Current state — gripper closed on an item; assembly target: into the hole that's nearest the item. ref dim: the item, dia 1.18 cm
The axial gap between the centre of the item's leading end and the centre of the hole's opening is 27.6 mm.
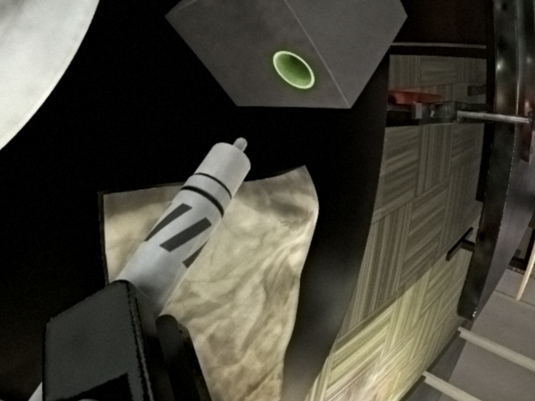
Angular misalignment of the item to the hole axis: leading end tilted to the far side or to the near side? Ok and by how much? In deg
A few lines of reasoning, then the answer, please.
If it were straight, the item would be seen about 68° from end-on
It's seen about 53° from end-on
Its tail end leans 68 - 53 = 15° to the near side, so its leading end points to the far side
Final answer: 15° to the far side

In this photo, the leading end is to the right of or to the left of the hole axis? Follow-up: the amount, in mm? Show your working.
Leading end at (243, 139), hole at (293, 70)
Gap along the axis ≈ 27.6 mm
Pushed straight in, it lands at (298, 72)
Its miss has a component of 5.4 px right
Scale that way ≈ 3.41 px/mm
Offset = 5.4 / 3.41 = 1.6 mm
Final answer: 1.6 mm right

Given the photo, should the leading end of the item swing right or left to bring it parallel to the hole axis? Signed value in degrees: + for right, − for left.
5

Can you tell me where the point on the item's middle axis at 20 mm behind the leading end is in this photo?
(206, 196)

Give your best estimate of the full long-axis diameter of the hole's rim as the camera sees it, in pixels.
42

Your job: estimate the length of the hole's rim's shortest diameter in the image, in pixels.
23

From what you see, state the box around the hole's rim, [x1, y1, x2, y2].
[275, 53, 311, 86]

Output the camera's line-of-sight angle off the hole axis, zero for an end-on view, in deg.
55

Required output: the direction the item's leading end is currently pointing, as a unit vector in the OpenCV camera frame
[0.53, -0.71, 0.46]

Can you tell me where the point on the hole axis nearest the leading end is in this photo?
(238, 136)

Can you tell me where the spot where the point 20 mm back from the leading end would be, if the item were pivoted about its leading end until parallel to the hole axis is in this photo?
(195, 196)
